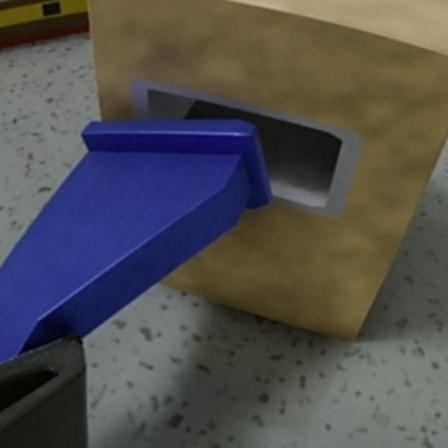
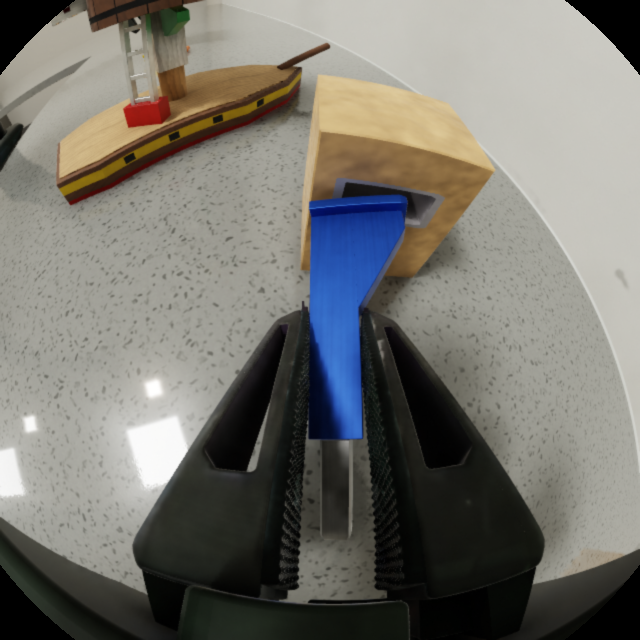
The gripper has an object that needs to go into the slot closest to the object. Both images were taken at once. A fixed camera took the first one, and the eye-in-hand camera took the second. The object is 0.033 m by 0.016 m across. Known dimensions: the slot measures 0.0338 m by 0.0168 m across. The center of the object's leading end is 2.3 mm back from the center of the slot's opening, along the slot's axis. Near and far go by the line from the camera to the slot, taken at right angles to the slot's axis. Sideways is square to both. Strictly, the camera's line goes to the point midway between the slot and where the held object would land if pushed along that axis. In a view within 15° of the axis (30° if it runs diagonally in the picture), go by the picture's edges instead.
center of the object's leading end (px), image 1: [179, 156]
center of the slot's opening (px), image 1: [238, 149]
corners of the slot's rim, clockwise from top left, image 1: [147, 88], [343, 136], [324, 209], [152, 162]
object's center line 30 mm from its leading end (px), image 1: [95, 290]
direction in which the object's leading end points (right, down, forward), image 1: [0.26, -0.72, 0.64]
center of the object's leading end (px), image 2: [358, 211]
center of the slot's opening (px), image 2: [386, 205]
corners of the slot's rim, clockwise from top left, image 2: [345, 182], [437, 197], [419, 225], [336, 215]
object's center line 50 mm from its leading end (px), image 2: [370, 350]
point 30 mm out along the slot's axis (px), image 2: [400, 275]
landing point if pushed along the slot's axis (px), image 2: [358, 207]
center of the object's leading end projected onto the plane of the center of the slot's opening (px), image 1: [184, 148]
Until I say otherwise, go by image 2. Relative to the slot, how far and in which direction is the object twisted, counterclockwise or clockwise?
It's twisted 16° counterclockwise.
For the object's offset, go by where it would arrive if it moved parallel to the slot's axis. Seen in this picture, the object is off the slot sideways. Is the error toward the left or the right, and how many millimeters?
Toward the left, 10.4 mm
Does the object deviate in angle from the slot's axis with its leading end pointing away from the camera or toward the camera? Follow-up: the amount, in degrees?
toward, 1 deg
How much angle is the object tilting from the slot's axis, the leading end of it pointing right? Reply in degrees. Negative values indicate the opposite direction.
1
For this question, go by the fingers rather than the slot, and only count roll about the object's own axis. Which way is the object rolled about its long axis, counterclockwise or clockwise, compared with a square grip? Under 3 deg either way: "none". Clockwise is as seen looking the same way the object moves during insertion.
counterclockwise
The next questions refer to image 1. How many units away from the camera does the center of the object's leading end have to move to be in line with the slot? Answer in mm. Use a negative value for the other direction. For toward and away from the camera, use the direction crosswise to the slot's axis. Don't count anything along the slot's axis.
-6.4
